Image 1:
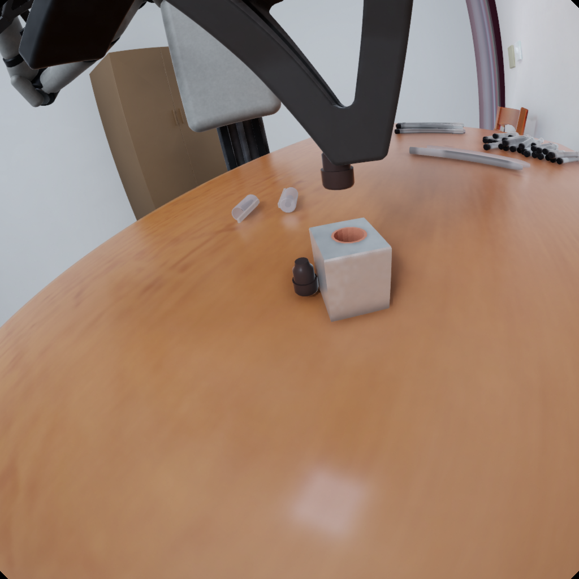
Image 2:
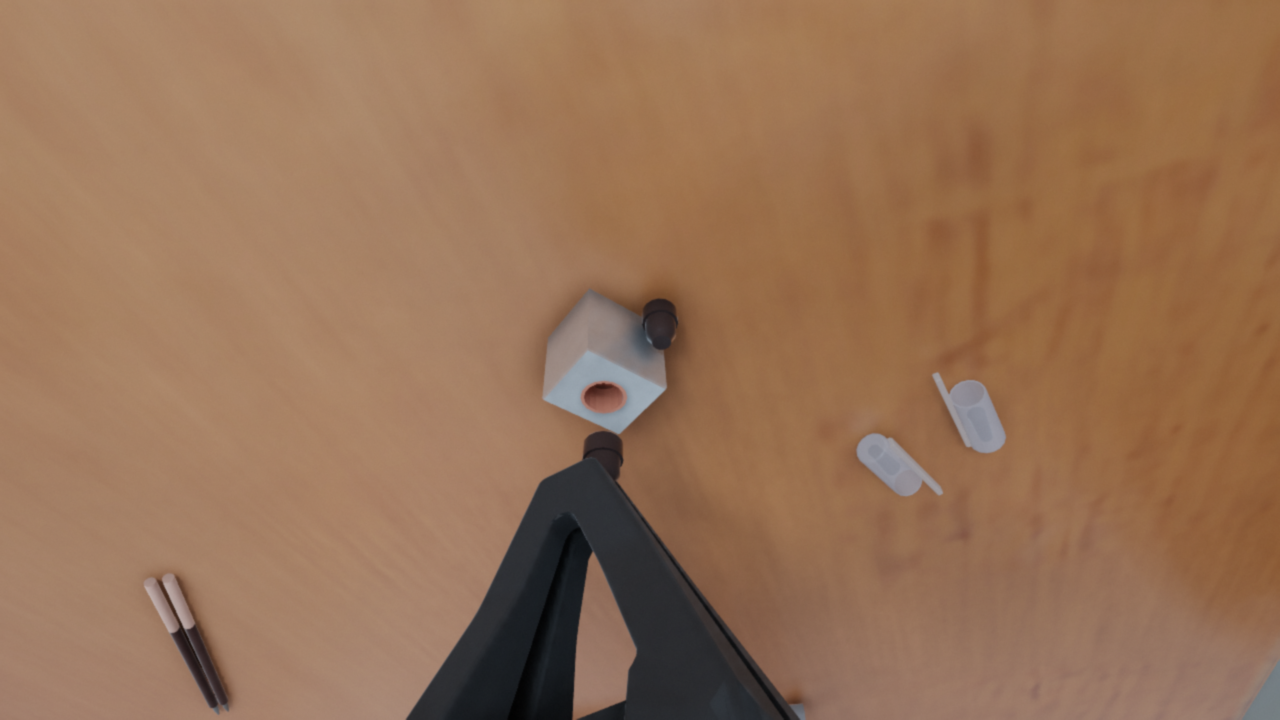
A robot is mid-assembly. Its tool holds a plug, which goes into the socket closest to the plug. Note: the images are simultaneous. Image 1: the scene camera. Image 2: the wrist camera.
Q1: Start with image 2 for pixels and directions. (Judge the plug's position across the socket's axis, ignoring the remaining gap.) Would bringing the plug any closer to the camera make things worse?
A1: Yes
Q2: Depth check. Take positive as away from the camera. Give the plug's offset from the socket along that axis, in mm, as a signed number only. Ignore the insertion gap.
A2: -2.6
